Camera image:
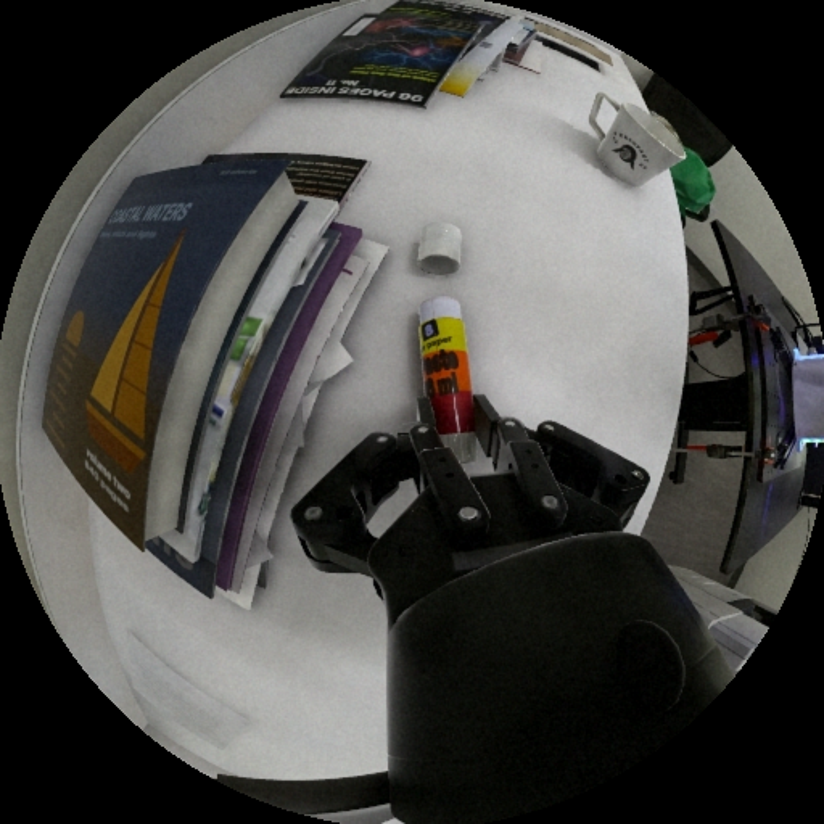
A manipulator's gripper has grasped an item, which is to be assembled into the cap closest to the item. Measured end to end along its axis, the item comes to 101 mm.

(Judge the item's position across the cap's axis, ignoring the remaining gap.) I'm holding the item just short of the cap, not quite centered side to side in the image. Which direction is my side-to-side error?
Rightward.

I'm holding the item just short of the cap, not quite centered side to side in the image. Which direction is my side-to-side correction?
Leftward.

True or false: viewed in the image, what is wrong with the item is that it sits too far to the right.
True

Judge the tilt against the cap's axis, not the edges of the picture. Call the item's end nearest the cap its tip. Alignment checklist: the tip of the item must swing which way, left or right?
right

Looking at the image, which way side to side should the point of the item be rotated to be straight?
Right

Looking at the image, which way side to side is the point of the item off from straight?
Left

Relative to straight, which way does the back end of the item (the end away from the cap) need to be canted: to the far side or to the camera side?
Far side

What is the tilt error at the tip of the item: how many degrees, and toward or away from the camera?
3° away from the camera

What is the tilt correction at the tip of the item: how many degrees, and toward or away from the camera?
3° toward the camera
